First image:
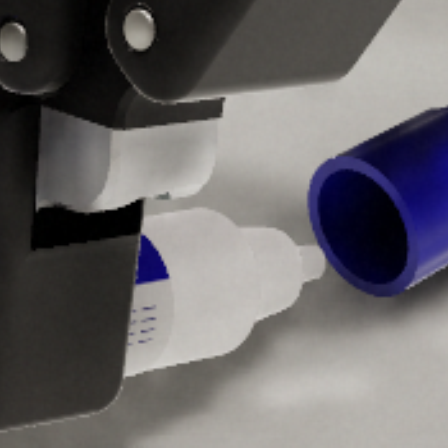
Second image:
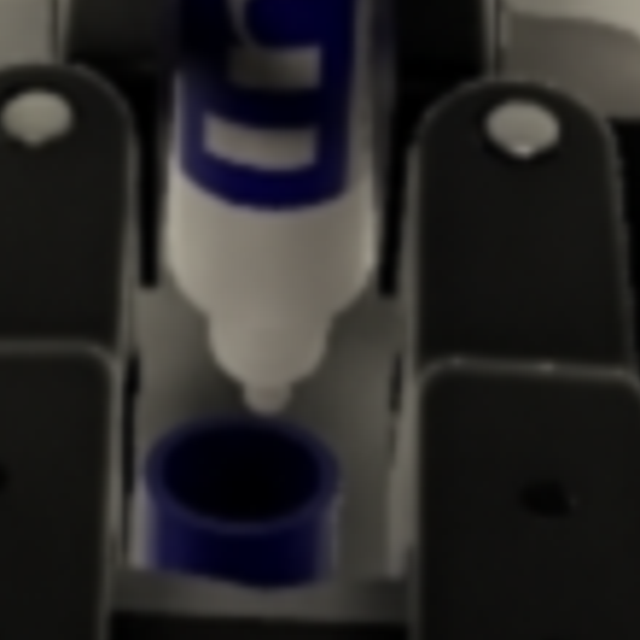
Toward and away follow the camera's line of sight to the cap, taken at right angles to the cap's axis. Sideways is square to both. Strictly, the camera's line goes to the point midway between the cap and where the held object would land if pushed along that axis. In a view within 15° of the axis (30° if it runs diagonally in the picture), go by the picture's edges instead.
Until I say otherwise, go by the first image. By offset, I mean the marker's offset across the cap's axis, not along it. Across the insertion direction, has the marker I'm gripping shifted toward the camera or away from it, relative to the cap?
It has shifted away from the camera.
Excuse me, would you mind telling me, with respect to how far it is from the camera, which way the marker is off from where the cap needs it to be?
Too far from the camera
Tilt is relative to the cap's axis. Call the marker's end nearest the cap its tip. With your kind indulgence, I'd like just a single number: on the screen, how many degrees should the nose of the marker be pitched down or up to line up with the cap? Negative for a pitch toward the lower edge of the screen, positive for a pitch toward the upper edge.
+13°
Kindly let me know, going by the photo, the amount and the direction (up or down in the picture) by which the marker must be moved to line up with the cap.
Up, 1 mm
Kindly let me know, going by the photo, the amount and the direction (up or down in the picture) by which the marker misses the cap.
Down, 1 mm
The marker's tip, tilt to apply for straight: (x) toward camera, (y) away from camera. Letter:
x
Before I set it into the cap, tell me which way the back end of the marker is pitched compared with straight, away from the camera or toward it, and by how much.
Toward the camera by 10°
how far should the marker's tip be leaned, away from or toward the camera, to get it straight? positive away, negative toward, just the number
-10°
